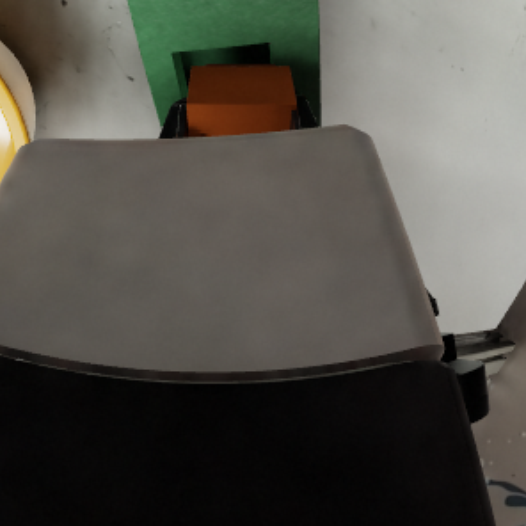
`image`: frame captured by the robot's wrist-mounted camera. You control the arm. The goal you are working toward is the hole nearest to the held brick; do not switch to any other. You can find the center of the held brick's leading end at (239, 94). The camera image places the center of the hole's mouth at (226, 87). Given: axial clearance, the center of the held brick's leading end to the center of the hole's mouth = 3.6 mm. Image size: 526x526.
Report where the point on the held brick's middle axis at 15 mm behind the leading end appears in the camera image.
(240, 123)
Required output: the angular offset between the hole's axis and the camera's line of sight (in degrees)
38 deg
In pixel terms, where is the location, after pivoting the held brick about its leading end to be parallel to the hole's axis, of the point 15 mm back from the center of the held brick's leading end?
(240, 122)
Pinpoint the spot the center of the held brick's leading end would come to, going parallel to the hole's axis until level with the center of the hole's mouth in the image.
(239, 87)
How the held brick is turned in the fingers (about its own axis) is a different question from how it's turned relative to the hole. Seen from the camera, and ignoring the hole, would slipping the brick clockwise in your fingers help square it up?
No
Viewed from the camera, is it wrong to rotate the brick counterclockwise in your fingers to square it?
No
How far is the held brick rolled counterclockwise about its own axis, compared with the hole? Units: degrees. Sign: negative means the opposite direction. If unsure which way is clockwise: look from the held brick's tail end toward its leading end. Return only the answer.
-7
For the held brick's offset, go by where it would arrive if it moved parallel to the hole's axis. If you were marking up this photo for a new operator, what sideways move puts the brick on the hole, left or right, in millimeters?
Left, 5 mm
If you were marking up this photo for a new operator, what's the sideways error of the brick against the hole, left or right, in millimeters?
Right, 5 mm
